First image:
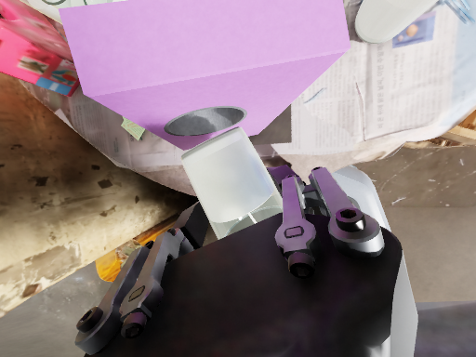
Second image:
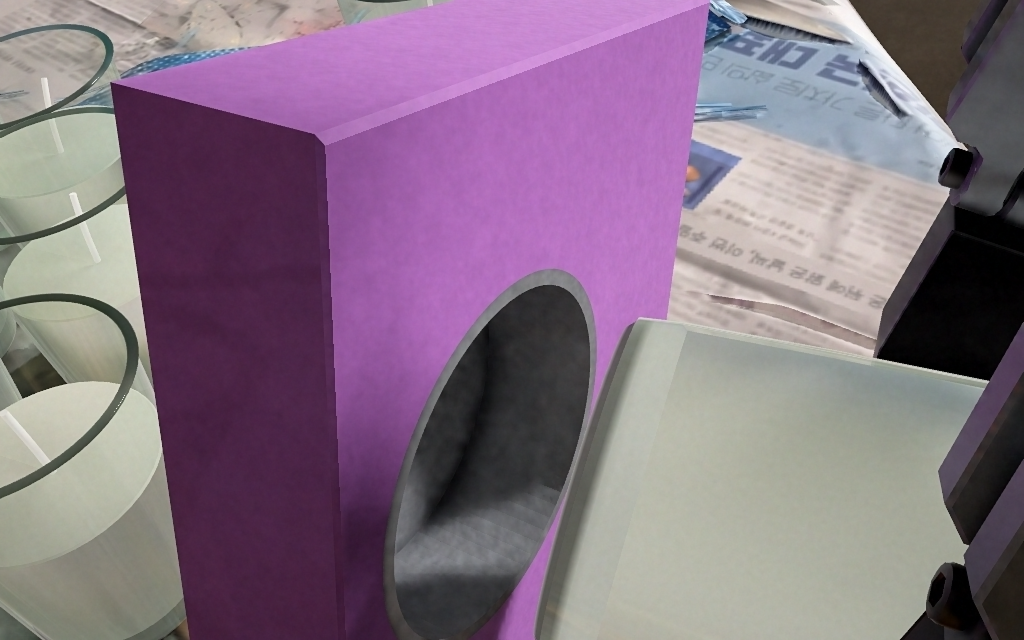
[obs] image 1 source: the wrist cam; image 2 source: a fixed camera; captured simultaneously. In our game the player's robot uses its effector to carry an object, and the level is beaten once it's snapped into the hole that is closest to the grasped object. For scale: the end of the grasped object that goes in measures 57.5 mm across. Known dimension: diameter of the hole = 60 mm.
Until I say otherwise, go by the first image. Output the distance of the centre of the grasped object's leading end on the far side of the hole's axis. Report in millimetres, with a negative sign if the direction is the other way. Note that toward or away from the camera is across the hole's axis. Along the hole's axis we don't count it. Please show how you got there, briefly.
The first image: leading end at x=210, y=141, hole at x=207, y=123
The second image: leading end at x=583, y=479, hole at x=505, y=462
Let g be the gap along the axis, d the offset away from the first image's camera, and s the offset to the right in the first image
s ≈ -1.1 mm
In the first image it looks 13.1 mm out along the axis: 0.96 g + 0.28 d = 13.1
In the second image it looks -2.0 mm across the axis (down is positive): 0.77 d - 0.64 s = -2.0
Solving: g = 14.7 mm, d = -3.5 mm
=> -3.5
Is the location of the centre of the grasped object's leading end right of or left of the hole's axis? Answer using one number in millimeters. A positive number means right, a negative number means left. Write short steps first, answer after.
Leading end at x=210, y=141, hole at x=207, y=123
Gap along the axis ≈ 14.6 mm
Pushed straight in, it lands at x=205, y=122
Its miss has a component of 1.3 px left
Scale that way ≈ 1.28 px/mm
Offset = 1.3 / 1.28 = 1.0 mm
=> -1.0
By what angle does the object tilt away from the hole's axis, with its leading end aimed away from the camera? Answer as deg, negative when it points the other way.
-7
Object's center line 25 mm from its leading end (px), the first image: x=225, y=169
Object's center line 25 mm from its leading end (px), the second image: x=743, y=529
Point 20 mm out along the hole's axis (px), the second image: x=616, y=506
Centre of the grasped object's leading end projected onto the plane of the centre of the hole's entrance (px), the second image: x=503, y=447
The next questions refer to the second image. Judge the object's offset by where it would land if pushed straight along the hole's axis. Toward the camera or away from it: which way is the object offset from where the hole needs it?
Toward
